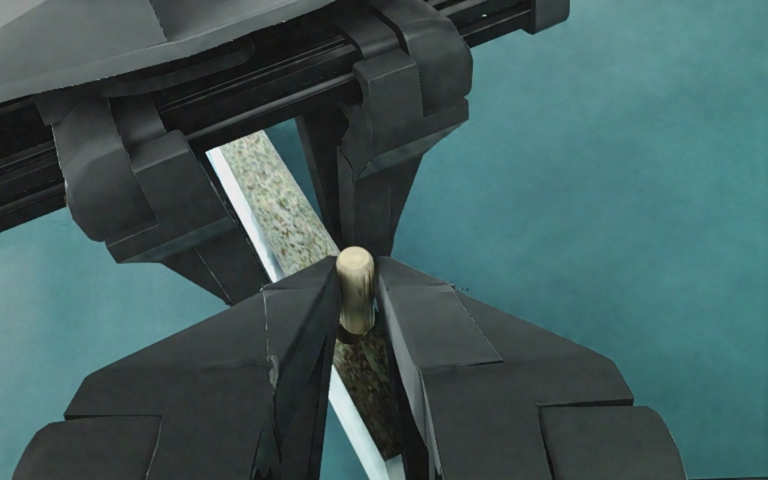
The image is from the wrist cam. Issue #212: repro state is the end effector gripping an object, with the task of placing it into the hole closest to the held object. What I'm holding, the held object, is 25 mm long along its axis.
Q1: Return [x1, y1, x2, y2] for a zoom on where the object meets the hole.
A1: [290, 220, 440, 370]
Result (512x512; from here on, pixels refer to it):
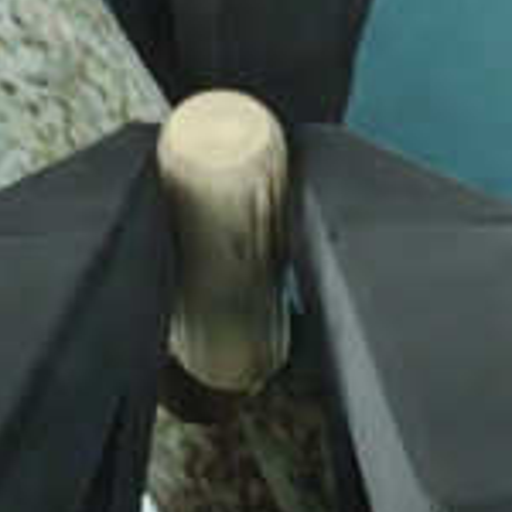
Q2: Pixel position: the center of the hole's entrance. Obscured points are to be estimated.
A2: x=212, y=376
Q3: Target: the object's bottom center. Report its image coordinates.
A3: x=232, y=355
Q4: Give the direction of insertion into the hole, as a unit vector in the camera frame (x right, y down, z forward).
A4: [0.15, 0.71, 0.69]
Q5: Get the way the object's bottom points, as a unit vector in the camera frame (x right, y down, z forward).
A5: [0.00, 0.66, 0.75]
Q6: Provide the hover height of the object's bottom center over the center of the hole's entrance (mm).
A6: 1.4 mm
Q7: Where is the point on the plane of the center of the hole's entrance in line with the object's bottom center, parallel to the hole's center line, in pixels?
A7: x=235, y=368
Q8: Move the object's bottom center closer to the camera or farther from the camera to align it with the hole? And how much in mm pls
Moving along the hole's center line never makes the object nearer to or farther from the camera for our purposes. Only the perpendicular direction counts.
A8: closer, 0.1 mm
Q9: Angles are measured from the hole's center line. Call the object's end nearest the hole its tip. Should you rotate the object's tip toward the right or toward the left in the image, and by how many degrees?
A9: Toward the right, 7°
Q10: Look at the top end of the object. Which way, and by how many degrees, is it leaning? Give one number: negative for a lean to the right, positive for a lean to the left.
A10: -7°
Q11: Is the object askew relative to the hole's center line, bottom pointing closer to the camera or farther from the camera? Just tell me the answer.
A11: farther
